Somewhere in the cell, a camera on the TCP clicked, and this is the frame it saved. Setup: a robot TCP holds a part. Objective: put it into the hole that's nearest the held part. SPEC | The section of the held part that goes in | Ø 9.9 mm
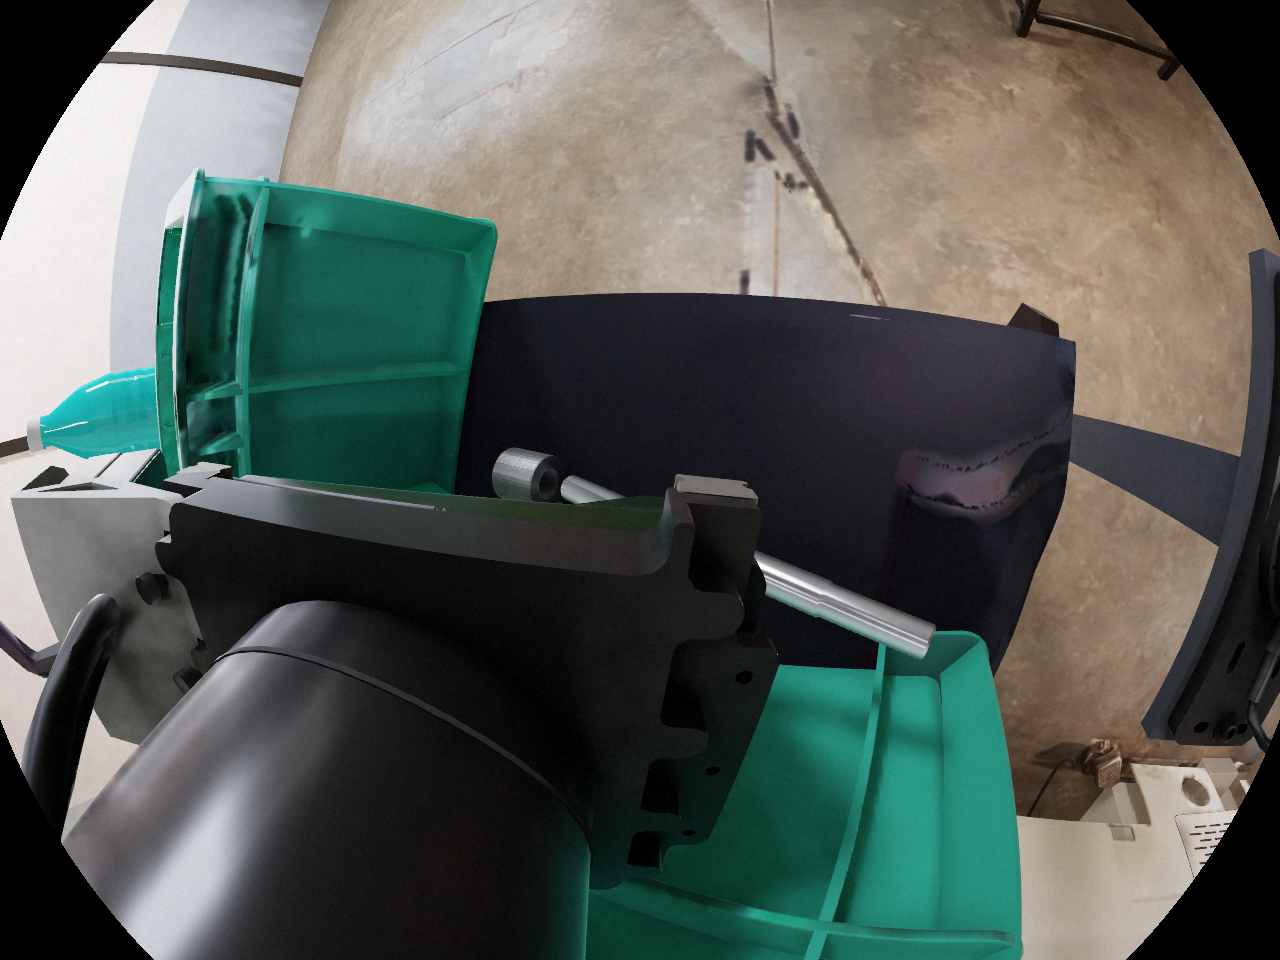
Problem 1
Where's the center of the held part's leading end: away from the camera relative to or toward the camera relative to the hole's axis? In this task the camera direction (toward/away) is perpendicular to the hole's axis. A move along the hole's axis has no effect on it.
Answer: away
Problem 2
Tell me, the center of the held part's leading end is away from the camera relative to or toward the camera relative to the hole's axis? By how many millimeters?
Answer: 4.3 mm away
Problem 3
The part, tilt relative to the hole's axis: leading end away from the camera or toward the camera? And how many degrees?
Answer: 12.1° away
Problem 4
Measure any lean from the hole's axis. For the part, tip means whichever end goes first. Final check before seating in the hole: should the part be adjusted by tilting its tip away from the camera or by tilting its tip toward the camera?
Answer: It should be adjusted by tilting its tip 12.1° toward the camera.
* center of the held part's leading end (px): [569, 486]
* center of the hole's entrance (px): [548, 483]
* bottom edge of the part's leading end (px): [565, 499]
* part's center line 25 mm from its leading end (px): [613, 507]
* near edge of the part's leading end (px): [560, 484]
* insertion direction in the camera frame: [-0.87, -0.19, 0.46]
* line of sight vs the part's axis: 43.0°
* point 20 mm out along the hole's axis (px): [590, 494]
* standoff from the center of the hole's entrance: 6.8 mm
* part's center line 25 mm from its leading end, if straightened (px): [624, 500]
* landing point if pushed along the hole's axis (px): [555, 483]
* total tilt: 14.0°
